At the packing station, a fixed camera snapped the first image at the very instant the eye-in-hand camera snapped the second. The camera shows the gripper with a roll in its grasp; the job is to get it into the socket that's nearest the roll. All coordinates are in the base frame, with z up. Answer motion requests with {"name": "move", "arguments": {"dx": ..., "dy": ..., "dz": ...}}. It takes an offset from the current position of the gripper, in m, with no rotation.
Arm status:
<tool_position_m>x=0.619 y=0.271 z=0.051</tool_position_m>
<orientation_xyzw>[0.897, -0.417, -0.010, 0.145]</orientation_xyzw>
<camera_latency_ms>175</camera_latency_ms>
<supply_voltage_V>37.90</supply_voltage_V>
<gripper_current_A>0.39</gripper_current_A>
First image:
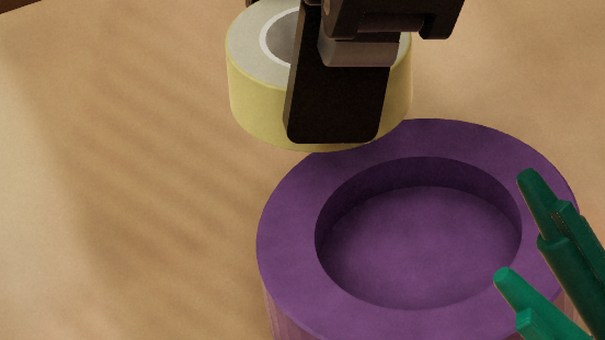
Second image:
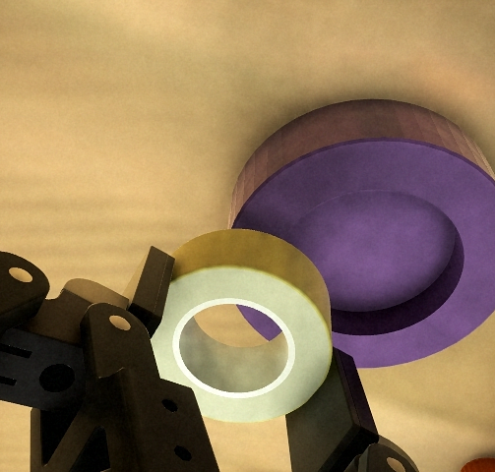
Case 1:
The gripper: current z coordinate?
0.051 m
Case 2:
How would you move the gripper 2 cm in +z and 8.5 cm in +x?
{"name": "move", "arguments": {"dx": 0.085, "dy": 0.000, "dz": 0.020}}
